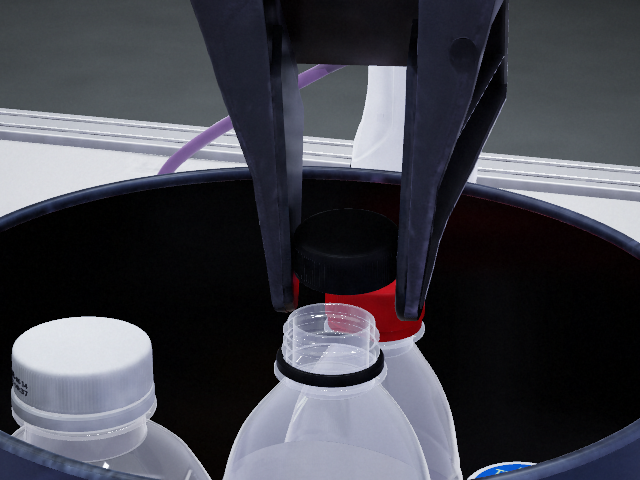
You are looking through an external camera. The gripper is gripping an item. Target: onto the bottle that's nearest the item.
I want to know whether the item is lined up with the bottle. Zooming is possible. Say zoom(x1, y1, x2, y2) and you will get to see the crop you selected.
zoom(230, 210, 430, 410)
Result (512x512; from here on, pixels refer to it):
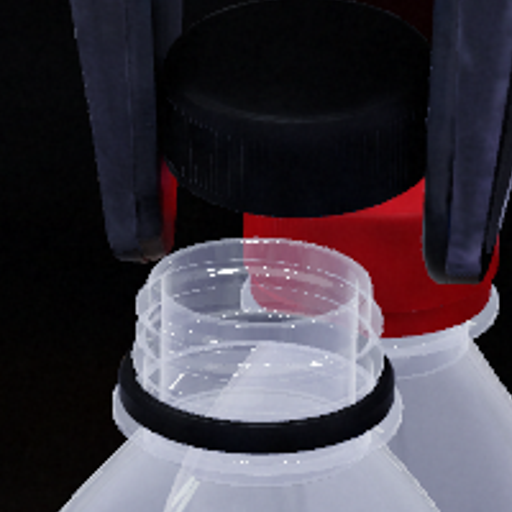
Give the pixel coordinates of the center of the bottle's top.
(259, 280)
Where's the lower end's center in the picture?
(301, 148)
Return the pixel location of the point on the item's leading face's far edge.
(301, 81)
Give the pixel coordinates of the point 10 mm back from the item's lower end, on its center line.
(299, 68)
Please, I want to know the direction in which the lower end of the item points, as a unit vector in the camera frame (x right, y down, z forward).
[0.03, 0.87, 0.49]
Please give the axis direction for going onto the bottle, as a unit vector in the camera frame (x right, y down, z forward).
[-0.01, 0.93, 0.36]
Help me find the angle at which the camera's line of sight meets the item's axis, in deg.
60
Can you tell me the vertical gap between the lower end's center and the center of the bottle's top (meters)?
0.015
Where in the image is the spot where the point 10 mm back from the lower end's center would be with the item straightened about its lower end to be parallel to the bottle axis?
(303, 63)
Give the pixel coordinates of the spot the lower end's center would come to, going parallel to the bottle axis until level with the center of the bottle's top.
(298, 275)
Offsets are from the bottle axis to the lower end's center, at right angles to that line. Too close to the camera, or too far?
Too far.
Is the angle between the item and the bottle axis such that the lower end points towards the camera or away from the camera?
away
